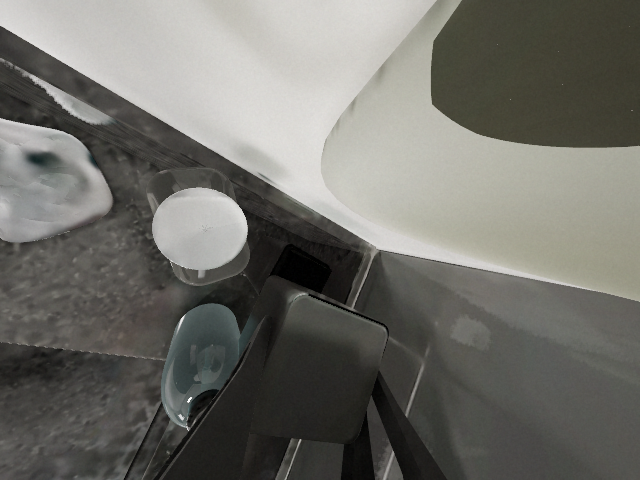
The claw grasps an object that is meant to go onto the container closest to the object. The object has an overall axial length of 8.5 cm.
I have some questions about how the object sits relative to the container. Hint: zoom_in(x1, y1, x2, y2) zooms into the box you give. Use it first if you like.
zoom_in(140, 160, 410, 430)
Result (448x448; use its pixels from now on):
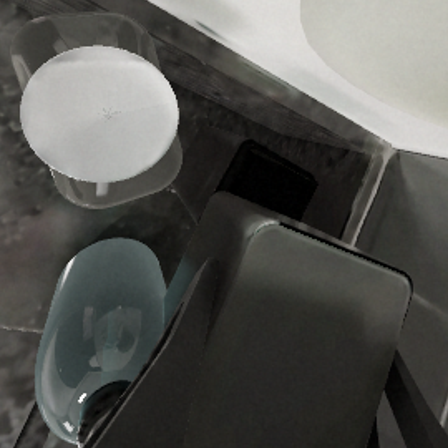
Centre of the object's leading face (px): (245,266)
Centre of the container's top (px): (267,204)
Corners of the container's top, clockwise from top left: (253,143), (319,182), (280,260), (204,230)
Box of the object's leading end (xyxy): [157, 186, 317, 341]
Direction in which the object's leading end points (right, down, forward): [-0.40, 0.06, 0.92]
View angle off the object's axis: 23 deg
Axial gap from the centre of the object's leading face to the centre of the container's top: 30.5 mm
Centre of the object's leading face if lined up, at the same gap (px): (288,219)
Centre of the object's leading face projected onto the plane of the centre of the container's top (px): (228,244)
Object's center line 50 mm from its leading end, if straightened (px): (286,319)
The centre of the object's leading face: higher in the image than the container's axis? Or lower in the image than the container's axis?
Lower
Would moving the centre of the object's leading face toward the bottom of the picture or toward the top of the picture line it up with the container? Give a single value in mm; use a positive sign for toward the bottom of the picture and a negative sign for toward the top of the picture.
-21.7
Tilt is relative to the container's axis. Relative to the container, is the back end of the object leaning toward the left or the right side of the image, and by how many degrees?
Toward the left side, 6 degrees
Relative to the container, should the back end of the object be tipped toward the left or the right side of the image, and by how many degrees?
Toward the right side, 6 degrees
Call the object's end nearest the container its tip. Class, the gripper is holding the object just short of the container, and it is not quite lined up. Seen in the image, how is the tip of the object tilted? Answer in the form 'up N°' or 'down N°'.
down 9°
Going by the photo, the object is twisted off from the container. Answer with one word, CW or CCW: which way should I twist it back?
CW
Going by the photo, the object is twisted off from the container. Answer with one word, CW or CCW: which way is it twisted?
CCW
